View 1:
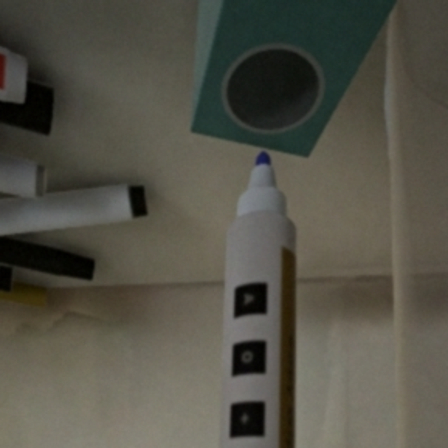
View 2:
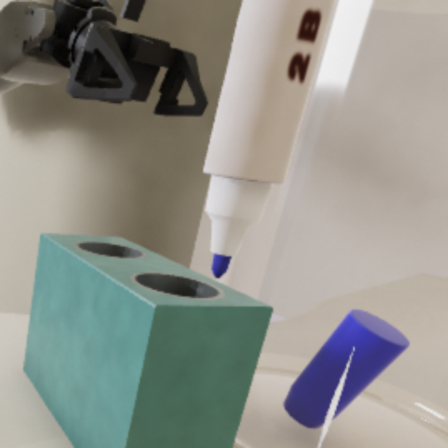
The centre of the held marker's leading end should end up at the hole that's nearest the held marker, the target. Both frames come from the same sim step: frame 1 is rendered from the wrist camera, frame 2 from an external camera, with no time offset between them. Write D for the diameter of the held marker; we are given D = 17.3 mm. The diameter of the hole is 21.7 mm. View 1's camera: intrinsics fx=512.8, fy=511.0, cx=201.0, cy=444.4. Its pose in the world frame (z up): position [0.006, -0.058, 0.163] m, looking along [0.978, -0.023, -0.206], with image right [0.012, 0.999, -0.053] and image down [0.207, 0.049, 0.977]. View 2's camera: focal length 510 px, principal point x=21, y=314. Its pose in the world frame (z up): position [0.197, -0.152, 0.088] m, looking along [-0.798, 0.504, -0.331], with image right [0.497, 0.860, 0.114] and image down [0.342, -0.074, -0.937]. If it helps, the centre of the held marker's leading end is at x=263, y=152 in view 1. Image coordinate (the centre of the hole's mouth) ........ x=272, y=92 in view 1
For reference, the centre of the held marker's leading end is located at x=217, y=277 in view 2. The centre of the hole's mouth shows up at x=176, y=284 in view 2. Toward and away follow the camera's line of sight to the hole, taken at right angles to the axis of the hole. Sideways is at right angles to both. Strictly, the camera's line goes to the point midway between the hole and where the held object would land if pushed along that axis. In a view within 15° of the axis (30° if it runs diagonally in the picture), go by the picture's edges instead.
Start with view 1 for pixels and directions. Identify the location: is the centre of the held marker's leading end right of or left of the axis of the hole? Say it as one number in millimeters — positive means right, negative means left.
-1.7
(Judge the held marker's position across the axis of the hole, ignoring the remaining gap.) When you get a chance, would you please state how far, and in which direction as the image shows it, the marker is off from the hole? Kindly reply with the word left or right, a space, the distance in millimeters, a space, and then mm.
left 1.7 mm
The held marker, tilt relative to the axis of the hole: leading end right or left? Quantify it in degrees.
0°
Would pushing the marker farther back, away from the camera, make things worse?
Yes
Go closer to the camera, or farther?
Closer.
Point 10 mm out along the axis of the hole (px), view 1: x=271, y=128
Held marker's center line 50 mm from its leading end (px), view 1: x=259, y=331
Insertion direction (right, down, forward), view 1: [0.05, -0.98, 0.21]
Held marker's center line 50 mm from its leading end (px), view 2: x=275, y=46
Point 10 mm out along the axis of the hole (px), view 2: x=184, y=247
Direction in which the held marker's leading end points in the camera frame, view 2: [-0.12, 0.94, 0.33]
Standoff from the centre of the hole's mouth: 5.6 mm
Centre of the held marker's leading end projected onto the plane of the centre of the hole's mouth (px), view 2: x=211, y=299
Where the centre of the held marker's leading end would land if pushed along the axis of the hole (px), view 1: x=264, y=134
